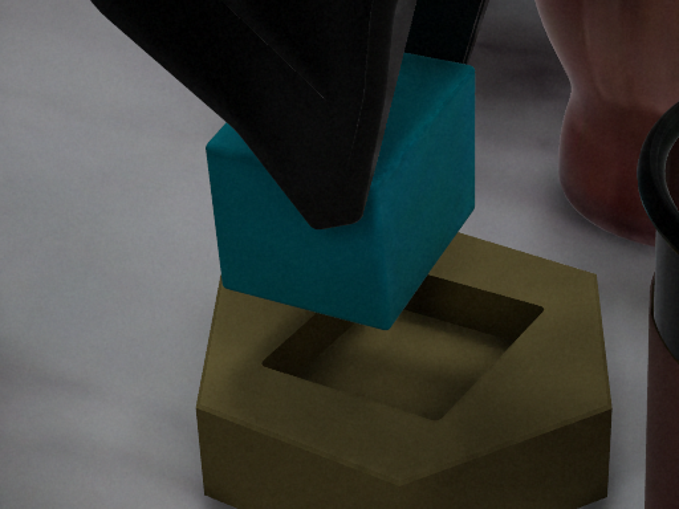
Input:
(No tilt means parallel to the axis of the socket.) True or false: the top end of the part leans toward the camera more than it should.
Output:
True

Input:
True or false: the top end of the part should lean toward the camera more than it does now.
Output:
False

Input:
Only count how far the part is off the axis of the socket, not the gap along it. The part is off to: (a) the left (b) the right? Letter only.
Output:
a

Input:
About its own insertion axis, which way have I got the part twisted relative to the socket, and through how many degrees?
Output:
Counterclockwise, through 4 degrees.

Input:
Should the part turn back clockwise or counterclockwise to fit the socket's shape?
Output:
clockwise

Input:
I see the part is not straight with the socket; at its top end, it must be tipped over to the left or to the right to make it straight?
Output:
It must be tipped to the right.

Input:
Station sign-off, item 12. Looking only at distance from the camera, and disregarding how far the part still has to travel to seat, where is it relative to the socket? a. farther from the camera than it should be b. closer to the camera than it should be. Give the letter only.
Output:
a

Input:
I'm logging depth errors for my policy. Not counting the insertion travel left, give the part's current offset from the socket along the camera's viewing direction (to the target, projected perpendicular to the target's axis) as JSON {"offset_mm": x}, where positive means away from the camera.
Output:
{"offset_mm": 5.0}

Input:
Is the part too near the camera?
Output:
No
